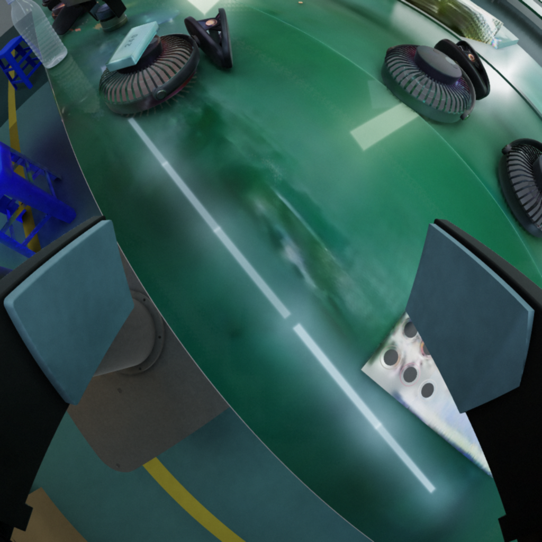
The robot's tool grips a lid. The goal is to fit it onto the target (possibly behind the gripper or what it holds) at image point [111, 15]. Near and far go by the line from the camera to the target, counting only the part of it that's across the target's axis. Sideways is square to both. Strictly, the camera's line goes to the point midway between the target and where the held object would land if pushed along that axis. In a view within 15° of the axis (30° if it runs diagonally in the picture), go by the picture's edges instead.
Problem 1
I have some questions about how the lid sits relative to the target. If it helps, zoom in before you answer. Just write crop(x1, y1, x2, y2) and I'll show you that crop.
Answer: crop(40, 0, 140, 100)
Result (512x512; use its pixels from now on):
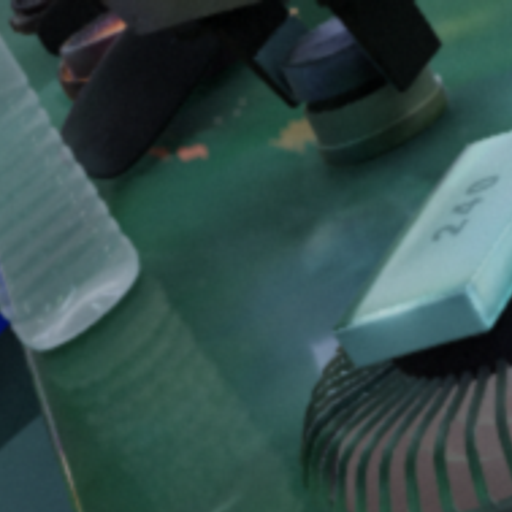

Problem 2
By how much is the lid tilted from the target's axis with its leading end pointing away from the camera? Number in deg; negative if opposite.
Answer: 2

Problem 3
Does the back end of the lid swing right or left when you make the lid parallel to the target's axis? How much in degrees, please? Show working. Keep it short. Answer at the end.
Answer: Leading end at (360, 63)
10 mm back along its center line: (352, 46)
If it were straight, that would be at (352, 46)
The difference has a component of 0.1 px right
At about 2.37 px/mm, that's 0.1 / 2.37 = 0.0 mm
Its back end leans asin(0.0 / 10) = 0° that way
Answer: 0°
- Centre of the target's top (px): (363, 79)
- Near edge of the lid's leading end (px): (368, 80)
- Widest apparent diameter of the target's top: 135 px
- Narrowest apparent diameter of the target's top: 33 px
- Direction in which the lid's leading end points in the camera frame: [-0.02, 0.16, 0.99]
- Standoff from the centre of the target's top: 8.4 mm
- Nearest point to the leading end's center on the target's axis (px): (356, 66)
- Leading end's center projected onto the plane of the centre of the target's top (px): (366, 76)
